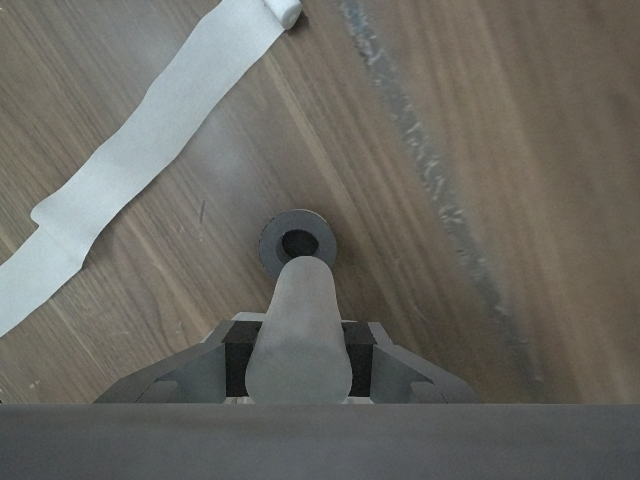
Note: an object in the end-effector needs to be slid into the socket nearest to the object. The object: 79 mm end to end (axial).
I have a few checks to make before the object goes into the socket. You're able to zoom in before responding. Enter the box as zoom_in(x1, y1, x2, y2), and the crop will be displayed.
zoom_in(190, 210, 440, 460)
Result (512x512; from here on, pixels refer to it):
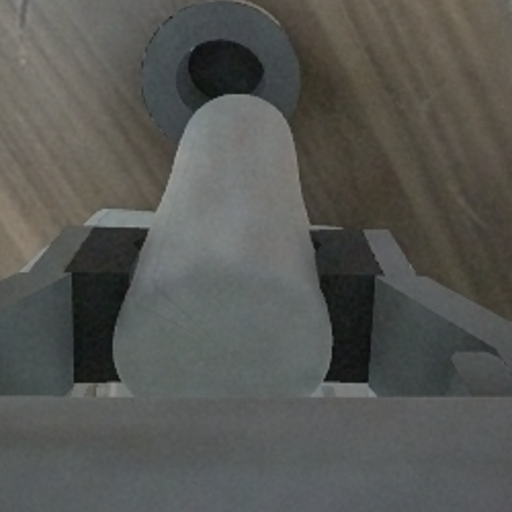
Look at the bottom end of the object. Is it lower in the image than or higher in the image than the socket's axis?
lower
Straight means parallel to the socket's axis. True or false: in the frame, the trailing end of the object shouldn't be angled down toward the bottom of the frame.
True
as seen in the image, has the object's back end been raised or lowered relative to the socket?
it's been lowered.
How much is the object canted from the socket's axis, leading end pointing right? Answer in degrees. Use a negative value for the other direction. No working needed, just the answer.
-0.6
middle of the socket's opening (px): (220, 80)
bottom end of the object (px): (238, 138)
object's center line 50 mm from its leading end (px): (231, 235)
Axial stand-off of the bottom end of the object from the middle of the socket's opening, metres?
Hard to tell when looking along the axis: probably 0.0230 to 0.0420 m. A side view would help.
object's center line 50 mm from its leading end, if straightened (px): (229, 215)
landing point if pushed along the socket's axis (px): (241, 111)
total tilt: 4.8°
